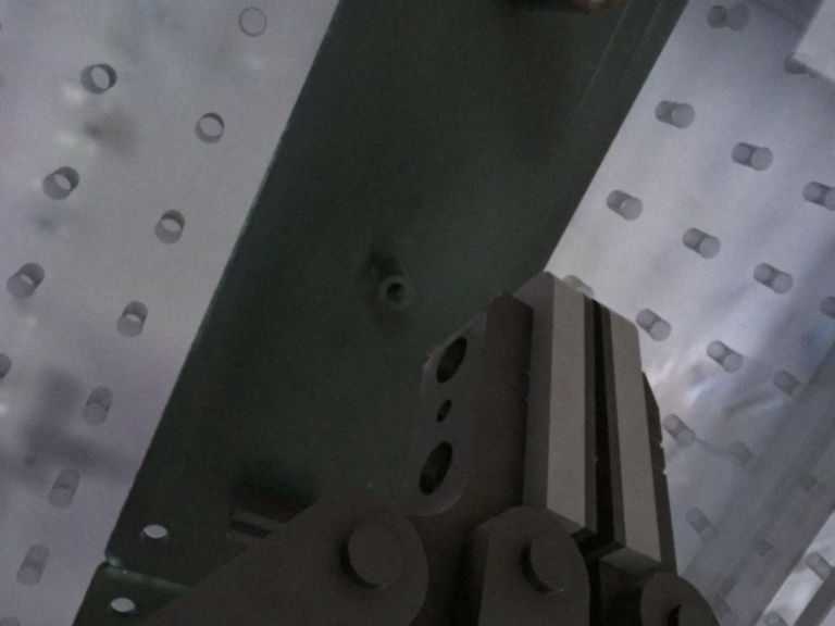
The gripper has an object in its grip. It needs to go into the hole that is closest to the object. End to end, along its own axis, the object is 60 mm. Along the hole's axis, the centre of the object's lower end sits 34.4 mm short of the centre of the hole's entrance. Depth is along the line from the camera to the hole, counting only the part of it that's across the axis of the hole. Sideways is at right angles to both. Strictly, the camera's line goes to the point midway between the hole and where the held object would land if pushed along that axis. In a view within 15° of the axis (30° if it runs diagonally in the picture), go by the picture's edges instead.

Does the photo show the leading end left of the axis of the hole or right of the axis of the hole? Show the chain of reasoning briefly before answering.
Leading end at (431, 349), hole at (396, 292)
Gap along the axis ≈ 34.4 mm
Pushed straight in, it lands at (403, 289)
Its miss has a component of 7.5 px right
Scale that way ≈ 4.52 px/mm
Offset = 7.5 / 4.52 = 1.7 mm
So: Right
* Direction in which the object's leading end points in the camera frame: [-0.29, -0.16, 0.94]
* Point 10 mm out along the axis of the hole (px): (403, 307)
